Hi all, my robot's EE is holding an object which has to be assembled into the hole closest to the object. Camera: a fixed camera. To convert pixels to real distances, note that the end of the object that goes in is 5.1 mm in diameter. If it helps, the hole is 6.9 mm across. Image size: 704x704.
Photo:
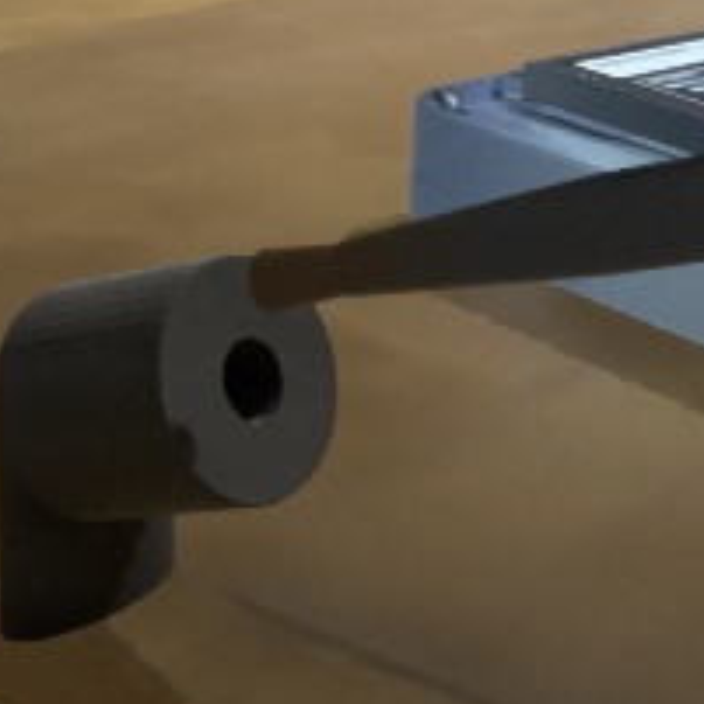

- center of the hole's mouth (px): (253, 379)
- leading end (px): (271, 281)
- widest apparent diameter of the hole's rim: 86 px
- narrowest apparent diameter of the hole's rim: 60 px
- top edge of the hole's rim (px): (246, 336)
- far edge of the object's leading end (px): (293, 278)
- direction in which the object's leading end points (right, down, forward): [-0.81, 0.09, 0.57]
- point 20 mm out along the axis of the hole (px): (445, 353)
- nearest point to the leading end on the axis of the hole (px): (311, 371)
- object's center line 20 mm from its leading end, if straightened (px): (473, 246)
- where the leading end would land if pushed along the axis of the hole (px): (213, 291)
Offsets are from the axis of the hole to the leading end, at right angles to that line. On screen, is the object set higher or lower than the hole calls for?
higher
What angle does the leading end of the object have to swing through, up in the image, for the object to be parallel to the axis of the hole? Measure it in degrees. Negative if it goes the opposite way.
0
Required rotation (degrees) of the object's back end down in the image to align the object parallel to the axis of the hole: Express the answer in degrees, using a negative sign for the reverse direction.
0
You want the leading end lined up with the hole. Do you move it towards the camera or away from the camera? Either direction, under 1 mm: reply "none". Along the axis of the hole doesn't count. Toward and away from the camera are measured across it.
away
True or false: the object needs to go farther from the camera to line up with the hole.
True
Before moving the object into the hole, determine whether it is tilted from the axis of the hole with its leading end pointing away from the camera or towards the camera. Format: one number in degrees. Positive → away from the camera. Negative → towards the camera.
-1
